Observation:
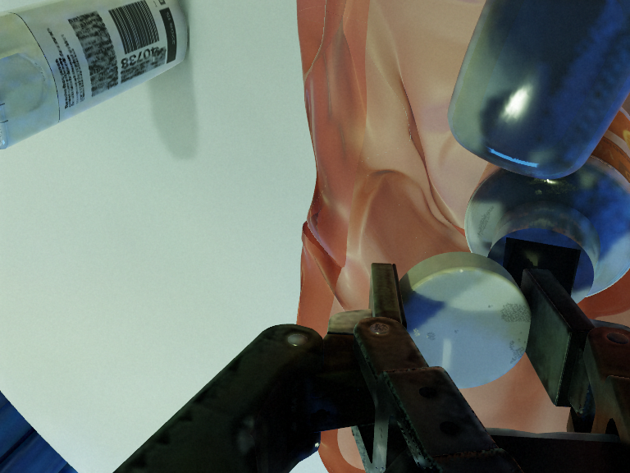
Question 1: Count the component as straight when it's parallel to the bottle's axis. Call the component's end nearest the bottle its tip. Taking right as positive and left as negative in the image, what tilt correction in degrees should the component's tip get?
21°
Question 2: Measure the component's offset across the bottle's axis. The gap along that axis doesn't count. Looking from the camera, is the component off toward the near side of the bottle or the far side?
Far side
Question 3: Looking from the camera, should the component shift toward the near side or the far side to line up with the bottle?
Near side
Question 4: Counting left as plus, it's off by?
19.3 mm
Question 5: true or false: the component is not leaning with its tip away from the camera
false
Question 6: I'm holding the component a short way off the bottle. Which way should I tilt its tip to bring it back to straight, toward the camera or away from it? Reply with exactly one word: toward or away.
toward
